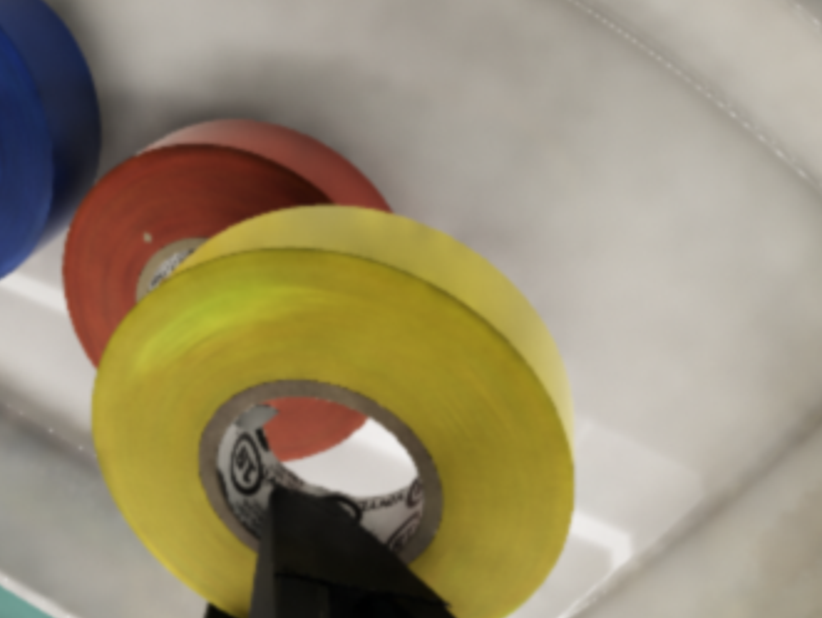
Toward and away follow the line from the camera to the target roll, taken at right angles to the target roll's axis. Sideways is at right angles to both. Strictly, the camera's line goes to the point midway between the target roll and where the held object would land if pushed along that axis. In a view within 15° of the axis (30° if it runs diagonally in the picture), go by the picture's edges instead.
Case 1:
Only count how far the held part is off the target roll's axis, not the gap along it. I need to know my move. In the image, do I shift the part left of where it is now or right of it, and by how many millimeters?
Left of it, 30 mm
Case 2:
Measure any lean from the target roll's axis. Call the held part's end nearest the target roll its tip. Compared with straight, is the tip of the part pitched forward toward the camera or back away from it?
The tip is pitched back away from the camera.
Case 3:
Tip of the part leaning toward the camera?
No
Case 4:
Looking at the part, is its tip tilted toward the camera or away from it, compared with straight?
away
